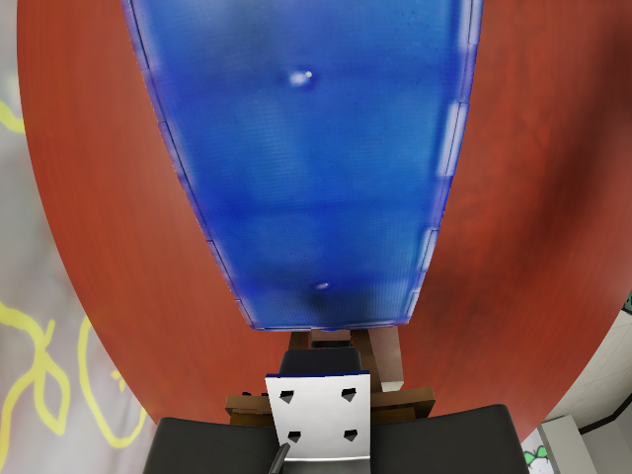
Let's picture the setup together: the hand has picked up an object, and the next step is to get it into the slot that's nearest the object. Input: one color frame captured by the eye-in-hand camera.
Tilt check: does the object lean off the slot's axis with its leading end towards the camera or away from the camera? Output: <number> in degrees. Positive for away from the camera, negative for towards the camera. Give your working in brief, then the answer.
Leading end at [330, 329]
50 mm back along its center line: [327, 276]
If it were straight, that would be at [326, 274]
The difference has a component of 1.6 px towards the camera
At about 1.9 px/mm, that's 1.6 / 1.9 = 0.8 mm
Its rear end leans asin(0.8 / 50) = 1° that way, so its leading end points away from the camera
Answer: 1
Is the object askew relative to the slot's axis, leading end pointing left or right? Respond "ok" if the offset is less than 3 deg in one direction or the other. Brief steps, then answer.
Leading end at [330, 329]
50 mm back along its center line: [327, 276]
If it were straight, that would be at [326, 274]
The difference has a component of 0.5 px right
At about 2.39 px/mm, that's 0.5 / 2.39 = 0.2 mm
Its rear end leans asin(0.2 / 50) = 0° that way
Answer: ok
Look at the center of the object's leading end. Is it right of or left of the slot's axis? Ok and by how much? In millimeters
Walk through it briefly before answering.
Leading end at [330, 329], slot at [332, 344]
Gap along the axis ≈ 16.0 mm
Pushed straight in, it lands at [331, 341]
Its miss has a component of 0.1 px left
Scale that way ≈ 1.69 px/mm
Offset = 0.1 / 1.69 = 0.1 mm
Answer: left, 0.1 mm
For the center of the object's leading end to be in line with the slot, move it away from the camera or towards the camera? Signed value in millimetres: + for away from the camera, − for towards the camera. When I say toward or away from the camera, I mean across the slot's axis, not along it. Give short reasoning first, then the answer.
Leading end at [330, 329], slot at [332, 344]
Gap along the axis ≈ 16.0 mm
Pushed straight in, it lands at [331, 341]
Its miss has a component of 2.6 px away from the camera
Scale that way ≈ 1.51 px/mm
Offset = 2.6 / 1.51 = 1.7 mm
Answer: -1.7
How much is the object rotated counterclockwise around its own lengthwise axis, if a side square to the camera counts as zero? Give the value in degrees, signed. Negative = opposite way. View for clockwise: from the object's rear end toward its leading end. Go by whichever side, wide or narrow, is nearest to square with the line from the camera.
-2
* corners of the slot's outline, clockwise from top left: [314, 341], [350, 340], [350, 346], [313, 347]
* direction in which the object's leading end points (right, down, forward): [0.07, 0.69, 0.72]
